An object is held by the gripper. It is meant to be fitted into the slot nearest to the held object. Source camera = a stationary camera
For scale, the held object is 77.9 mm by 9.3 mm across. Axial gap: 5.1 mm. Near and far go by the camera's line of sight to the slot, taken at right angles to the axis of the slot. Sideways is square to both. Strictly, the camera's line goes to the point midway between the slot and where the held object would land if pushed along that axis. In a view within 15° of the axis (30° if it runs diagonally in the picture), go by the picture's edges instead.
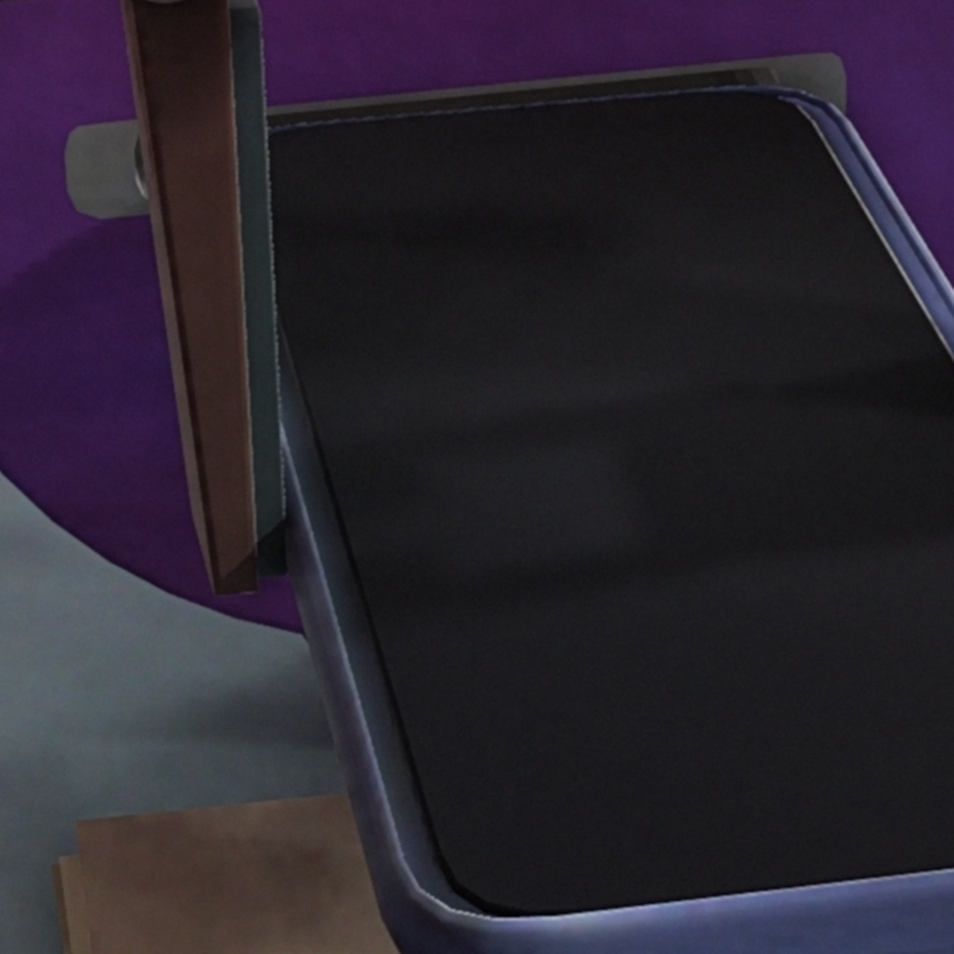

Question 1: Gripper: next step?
Swing the object's tail end 2.1° nearer to the camera, pivoting on its leading end. Shift the object 5.1 mm to the left. Then guide it straight in.

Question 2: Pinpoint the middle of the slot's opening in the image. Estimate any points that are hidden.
(462, 135)

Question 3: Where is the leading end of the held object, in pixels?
(508, 132)

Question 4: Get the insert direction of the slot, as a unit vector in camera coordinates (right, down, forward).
[-0.19, -0.40, 0.89]

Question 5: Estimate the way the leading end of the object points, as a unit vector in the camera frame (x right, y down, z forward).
[-0.19, -0.44, 0.88]

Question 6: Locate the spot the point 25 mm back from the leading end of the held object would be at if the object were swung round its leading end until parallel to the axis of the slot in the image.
(550, 216)

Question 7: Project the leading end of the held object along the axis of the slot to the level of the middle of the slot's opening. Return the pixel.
(500, 116)
